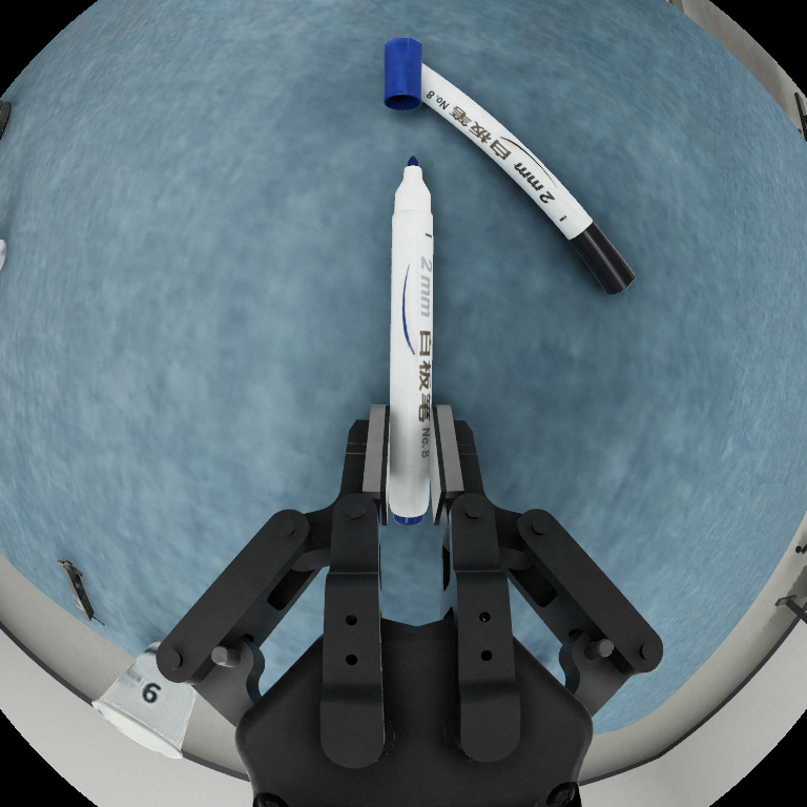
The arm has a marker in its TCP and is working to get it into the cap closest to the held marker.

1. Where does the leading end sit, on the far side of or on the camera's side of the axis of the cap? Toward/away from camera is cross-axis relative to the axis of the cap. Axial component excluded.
Far side
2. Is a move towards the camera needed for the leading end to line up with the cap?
Yes
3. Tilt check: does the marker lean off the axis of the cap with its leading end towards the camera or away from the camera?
Away
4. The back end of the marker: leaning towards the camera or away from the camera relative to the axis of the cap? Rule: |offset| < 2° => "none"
Towards
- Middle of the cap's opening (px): (402, 102)
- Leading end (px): (413, 156)
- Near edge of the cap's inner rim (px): (402, 94)
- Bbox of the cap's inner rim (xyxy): [385, 94, 419, 109]
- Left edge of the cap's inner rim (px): (385, 102)
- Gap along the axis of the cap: 24 mm
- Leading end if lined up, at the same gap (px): (402, 155)
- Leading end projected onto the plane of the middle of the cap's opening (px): (413, 104)
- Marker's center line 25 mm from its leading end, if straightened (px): (412, 217)
